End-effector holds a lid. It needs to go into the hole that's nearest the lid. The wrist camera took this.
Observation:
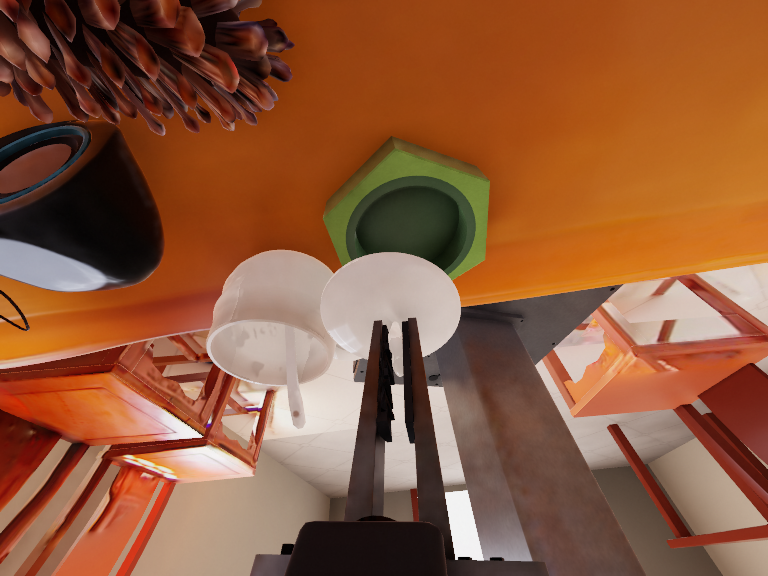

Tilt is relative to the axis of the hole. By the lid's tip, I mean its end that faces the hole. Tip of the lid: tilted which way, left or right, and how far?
3.7° to the right
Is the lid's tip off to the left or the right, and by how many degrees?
The right, 3.7°
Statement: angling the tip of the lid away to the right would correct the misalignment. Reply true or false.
false
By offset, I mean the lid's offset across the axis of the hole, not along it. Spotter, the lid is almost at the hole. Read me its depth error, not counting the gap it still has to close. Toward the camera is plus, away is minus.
-6.2 mm
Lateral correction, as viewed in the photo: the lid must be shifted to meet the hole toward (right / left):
Right
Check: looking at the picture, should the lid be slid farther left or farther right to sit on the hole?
Farther right
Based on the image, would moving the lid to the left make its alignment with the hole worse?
Yes
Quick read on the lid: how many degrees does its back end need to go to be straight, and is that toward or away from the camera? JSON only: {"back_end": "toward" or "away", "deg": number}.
{"back_end": "away", "deg": 8.8}
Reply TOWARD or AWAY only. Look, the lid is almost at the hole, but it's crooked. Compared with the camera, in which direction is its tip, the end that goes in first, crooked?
AWAY
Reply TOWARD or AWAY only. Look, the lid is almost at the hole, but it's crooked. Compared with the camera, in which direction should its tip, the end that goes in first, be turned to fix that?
TOWARD
